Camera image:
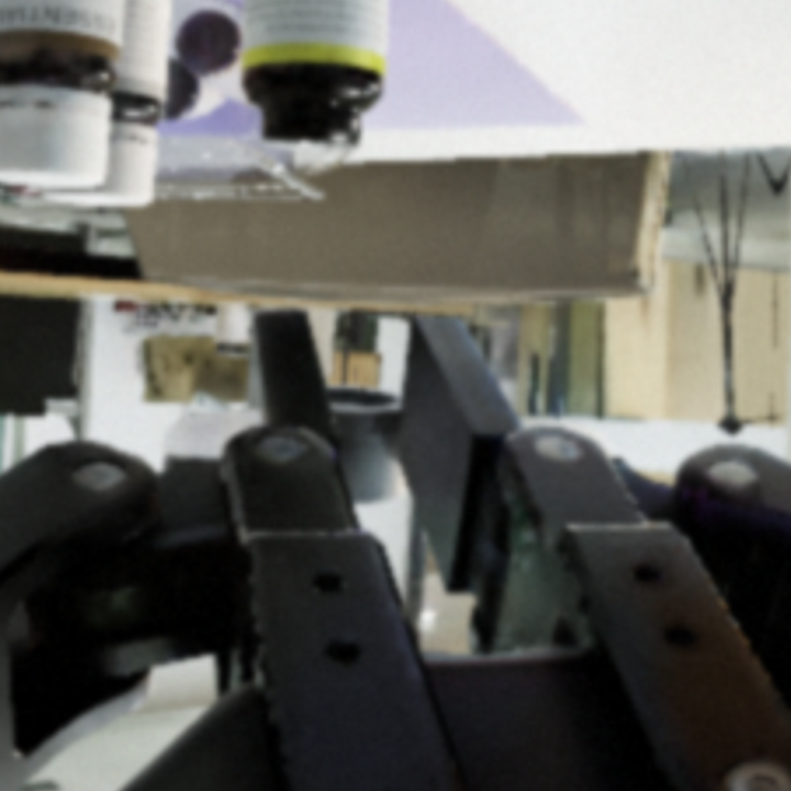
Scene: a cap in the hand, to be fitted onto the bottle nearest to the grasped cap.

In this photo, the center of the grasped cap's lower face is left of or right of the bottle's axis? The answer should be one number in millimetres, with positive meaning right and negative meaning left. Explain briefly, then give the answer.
Leading end at [342, 396], bottle at [310, 143]
Gap along the axis ≈ 39.6 mm
Pushed straight on, it lands at [353, 128]
Its miss has a component of 42.0 px right
Scale that way ≈ 6.44 px/mm
Offset = 42.0 / 6.44 = 6.5 mm
Answer: 6.5
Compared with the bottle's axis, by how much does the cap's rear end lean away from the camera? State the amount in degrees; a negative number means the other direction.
6
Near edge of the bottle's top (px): [310, 136]
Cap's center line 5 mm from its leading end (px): [340, 430]
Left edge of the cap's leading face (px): [269, 392]
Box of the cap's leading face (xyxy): [269, 384, 415, 410]
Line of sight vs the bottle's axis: 82°
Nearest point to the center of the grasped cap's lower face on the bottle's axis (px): [300, 389]
